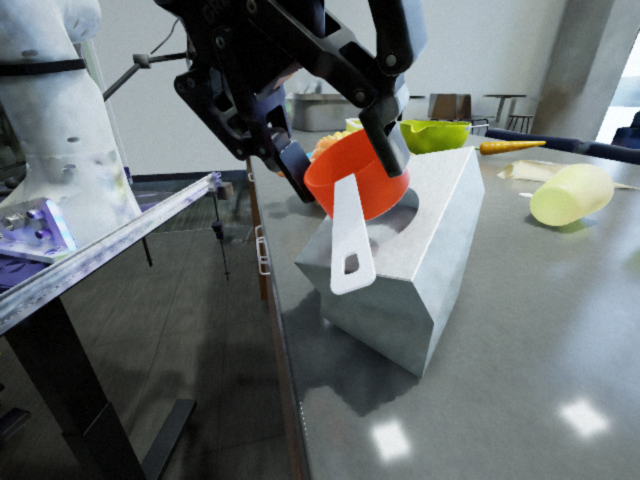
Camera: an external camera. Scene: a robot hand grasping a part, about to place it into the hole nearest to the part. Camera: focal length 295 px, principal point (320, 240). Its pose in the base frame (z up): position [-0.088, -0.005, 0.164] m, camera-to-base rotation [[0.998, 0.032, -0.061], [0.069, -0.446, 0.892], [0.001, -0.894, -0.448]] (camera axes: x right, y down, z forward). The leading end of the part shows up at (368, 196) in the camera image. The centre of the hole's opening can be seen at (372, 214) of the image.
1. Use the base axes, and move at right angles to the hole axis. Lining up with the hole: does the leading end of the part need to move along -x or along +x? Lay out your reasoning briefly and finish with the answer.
Move right ≈ -3.6 mm, along [0.86, 0.09, 0.51]
Move farther from the camera ≈ -4.6 mm, along [-0.18, 0.97, 0.15]
x: -3.6 × 0.86 + -4.6 × -0.18 = -2.3 mm
Answer: -x
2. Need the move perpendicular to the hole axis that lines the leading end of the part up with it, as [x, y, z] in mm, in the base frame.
[-2.2, -4.7, -2.5]
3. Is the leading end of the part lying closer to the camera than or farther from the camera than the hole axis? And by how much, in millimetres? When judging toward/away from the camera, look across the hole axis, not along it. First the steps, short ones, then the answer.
Leading end at (368, 196), hole at (372, 214)
Gap along the axis ≈ 11.6 mm
Pushed straight in, it lands at (375, 209)
Its miss has a component of 3.7 px farther from the camera
Scale that way ≈ 0.82 px/mm
Offset = 3.7 / 0.82 = 4.5 mm
Answer: Farther, 4.5 mm
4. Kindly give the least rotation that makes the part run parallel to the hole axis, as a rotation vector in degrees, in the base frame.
[1, 0, 1]
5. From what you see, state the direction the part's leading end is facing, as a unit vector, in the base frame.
[0.49, 0.20, -0.85]
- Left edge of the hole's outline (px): (332, 236)
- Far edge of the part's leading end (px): (359, 180)
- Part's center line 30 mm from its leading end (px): (348, 159)
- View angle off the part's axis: 60°
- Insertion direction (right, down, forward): [0.49, 0.68, 0.55]
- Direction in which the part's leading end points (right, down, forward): [0.50, 0.68, 0.53]
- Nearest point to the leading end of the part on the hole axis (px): (365, 202)
